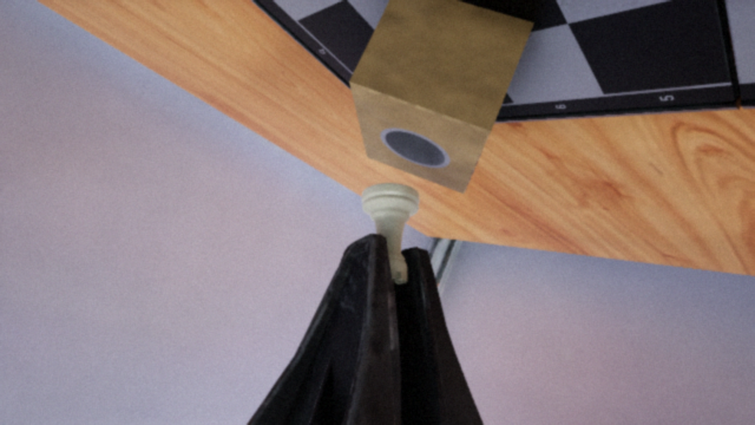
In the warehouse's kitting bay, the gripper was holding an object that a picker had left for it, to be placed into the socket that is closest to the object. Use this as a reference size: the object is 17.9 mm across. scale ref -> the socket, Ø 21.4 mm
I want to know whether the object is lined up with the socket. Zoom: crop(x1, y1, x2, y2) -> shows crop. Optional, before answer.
crop(310, 70, 530, 290)
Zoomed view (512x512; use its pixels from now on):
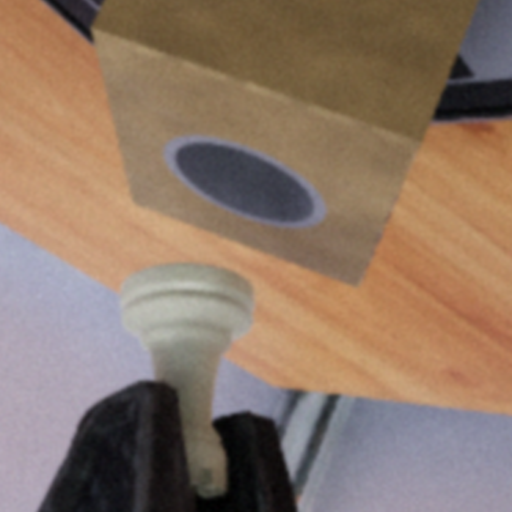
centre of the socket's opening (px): [243, 184]
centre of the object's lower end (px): [187, 288]
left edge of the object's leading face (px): [121, 283]
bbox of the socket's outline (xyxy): [175, 142, 314, 221]
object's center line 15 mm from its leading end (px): [184, 396]
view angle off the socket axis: 68°
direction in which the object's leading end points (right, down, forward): [0.04, -0.94, 0.34]
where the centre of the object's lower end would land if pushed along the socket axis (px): [242, 166]

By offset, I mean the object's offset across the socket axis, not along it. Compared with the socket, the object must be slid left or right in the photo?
Right

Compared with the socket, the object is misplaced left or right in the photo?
Left

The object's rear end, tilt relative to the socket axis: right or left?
right

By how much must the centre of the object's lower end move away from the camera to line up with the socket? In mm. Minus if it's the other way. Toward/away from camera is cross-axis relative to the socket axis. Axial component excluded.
5.6

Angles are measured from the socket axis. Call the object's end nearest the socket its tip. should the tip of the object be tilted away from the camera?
no

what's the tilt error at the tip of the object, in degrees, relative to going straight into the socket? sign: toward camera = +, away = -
-9°
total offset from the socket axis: 5.7 mm
